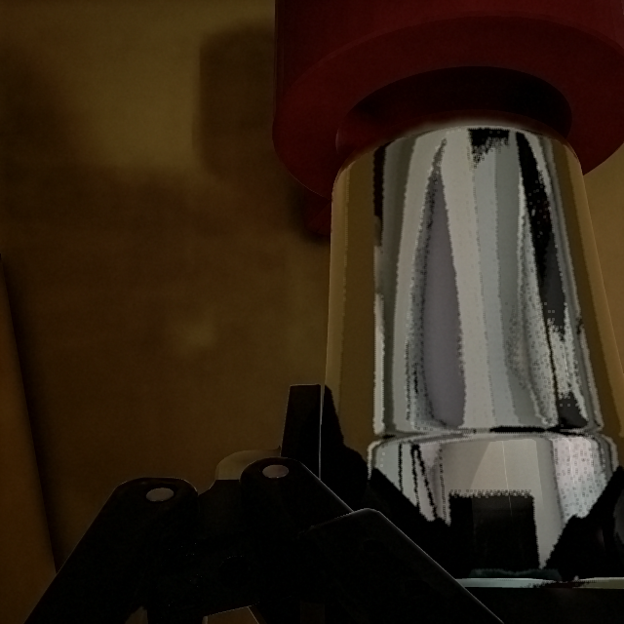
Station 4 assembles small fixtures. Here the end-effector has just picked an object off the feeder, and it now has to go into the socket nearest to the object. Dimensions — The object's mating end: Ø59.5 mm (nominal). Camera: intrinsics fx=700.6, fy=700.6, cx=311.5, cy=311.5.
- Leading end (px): [450, 169]
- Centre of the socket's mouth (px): [450, 140]
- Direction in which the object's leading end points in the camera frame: [-0.01, -0.95, 0.31]
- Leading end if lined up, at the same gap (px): [453, 188]
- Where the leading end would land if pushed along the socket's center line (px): [447, 118]
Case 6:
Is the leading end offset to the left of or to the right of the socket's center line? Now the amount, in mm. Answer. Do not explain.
Left, 0.4 mm
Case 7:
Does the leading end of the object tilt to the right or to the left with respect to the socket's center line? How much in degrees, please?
Left, 1°
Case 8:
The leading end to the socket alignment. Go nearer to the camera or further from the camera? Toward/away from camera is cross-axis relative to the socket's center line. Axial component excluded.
Further
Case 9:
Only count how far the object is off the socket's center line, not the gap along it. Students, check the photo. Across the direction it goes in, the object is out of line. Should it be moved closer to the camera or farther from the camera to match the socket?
Farther
